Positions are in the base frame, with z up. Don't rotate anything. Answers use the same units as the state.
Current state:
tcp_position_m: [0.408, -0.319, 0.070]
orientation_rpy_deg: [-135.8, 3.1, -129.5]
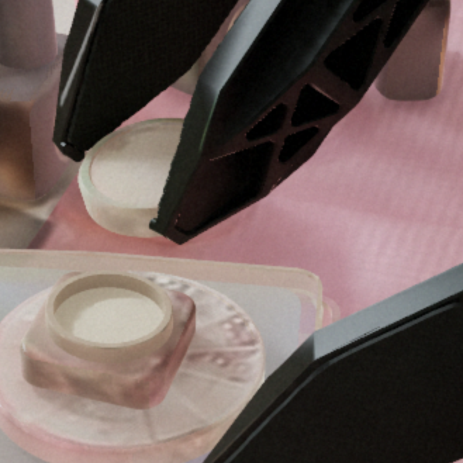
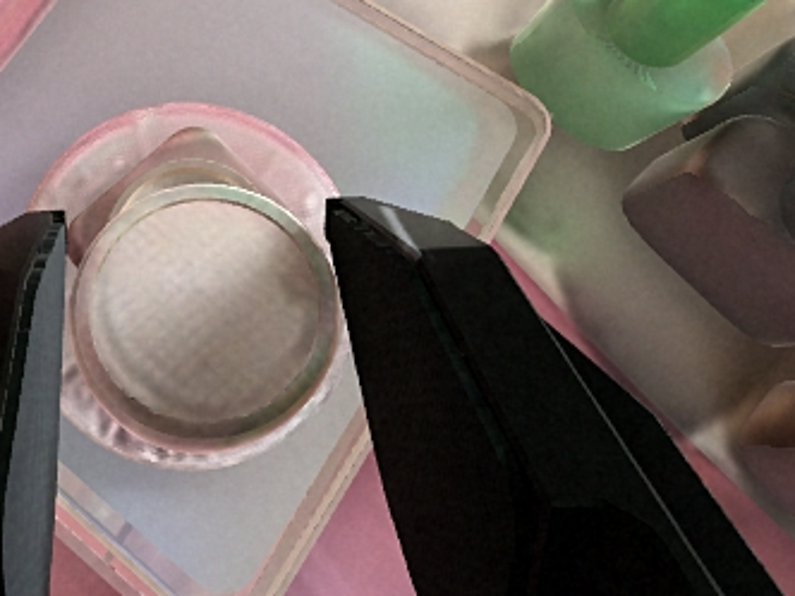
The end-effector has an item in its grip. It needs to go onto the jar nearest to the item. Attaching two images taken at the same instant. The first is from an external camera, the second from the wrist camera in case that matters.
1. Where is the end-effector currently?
[0.408, -0.319, 0.070]
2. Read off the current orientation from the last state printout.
[-135.8, 3.1, -129.5]
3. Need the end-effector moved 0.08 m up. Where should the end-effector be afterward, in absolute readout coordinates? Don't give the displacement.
[0.408, -0.319, 0.150]
